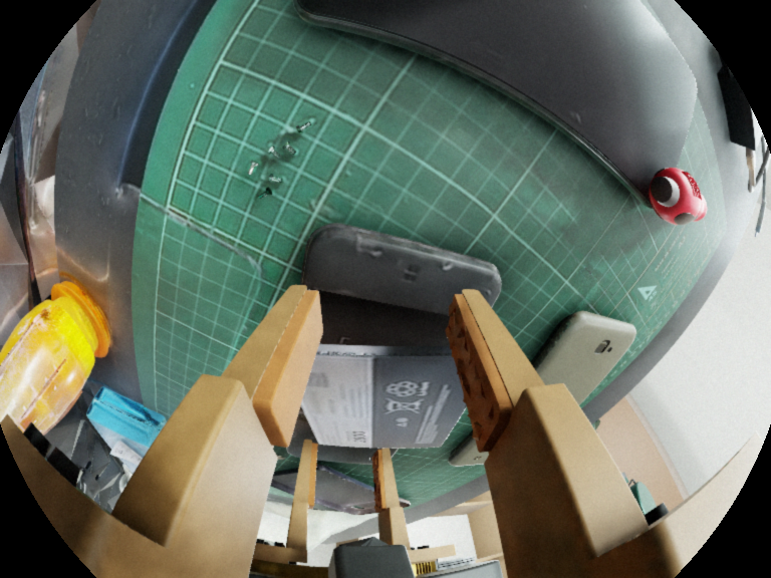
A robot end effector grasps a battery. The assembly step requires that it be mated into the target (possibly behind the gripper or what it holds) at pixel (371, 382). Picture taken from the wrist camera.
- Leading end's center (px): x=383, y=407
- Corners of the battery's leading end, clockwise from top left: x=279, y=337, x=494, y=344, x=440, y=440, x=319, y=437
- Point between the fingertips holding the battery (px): x=383, y=313
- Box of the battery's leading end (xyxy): [279, 337, 494, 440]
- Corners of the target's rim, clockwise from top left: x=308, y=287, x=481, y=320, x=408, y=432, x=292, y=420
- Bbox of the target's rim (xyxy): [292, 287, 481, 432]
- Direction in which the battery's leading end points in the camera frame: [0.01, -0.64, 0.77]
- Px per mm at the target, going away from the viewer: 1.5
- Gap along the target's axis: 16.0 mm
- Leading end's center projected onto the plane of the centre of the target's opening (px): x=380, y=375
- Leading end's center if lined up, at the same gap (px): x=373, y=414
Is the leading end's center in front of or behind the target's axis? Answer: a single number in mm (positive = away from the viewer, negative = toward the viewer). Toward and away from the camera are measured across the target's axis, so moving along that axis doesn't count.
-4.0
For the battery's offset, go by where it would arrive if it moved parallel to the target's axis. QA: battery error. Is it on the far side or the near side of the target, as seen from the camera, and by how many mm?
Near side, 4.0 mm
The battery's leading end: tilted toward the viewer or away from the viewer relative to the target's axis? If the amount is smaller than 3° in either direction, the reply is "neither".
Toward
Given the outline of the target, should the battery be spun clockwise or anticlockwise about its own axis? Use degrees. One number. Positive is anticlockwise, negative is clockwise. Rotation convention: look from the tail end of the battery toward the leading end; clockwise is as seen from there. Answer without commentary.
-14.2
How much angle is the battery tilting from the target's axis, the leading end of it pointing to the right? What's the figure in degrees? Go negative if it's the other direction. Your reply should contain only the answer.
+5.3
